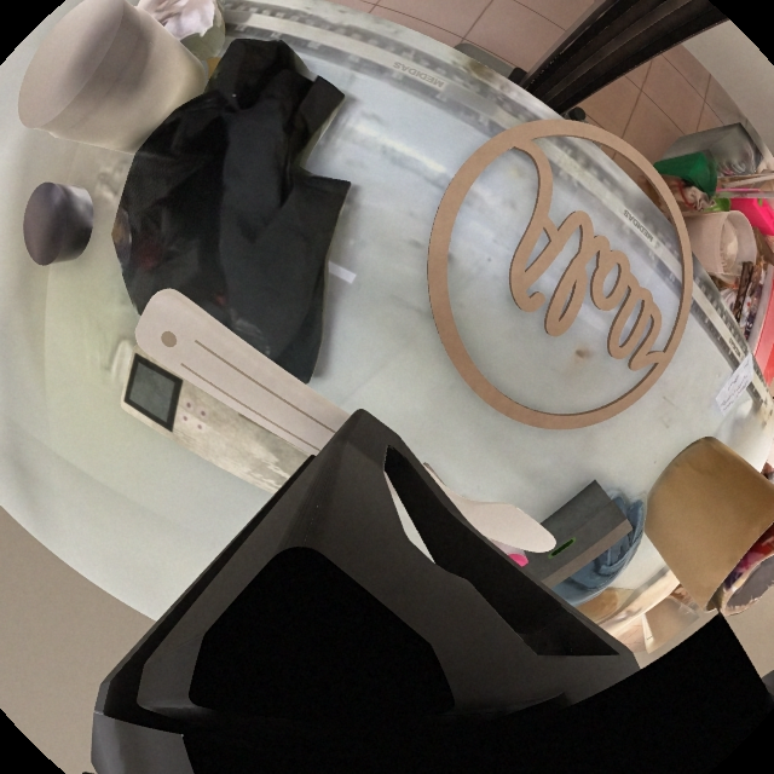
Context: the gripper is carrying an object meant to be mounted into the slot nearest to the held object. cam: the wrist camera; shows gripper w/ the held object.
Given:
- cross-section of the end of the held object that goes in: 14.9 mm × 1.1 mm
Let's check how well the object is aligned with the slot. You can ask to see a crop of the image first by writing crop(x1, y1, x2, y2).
crop(500, 480, 630, 610)
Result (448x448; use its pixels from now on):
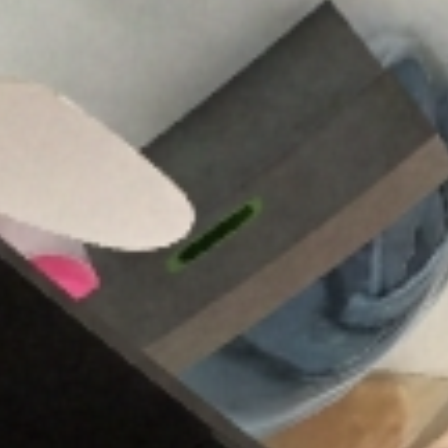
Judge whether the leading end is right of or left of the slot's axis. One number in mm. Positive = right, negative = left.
2.8
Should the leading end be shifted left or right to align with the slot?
Left
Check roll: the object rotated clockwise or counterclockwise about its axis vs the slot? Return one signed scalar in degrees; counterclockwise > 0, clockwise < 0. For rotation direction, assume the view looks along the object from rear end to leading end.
-5
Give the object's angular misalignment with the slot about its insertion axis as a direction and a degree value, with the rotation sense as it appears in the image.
clockwise 5 deg
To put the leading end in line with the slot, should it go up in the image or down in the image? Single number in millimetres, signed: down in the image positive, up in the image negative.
-9.2
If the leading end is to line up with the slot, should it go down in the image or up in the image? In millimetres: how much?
9.2 mm up
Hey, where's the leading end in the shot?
(176, 237)
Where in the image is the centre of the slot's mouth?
(214, 235)
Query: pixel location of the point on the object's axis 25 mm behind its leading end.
(113, 205)
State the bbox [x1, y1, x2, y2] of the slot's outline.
[175, 205, 254, 265]
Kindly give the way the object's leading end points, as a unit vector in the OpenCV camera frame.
[0.70, 0.53, 0.49]
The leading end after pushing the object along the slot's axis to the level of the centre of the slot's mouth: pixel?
(241, 275)
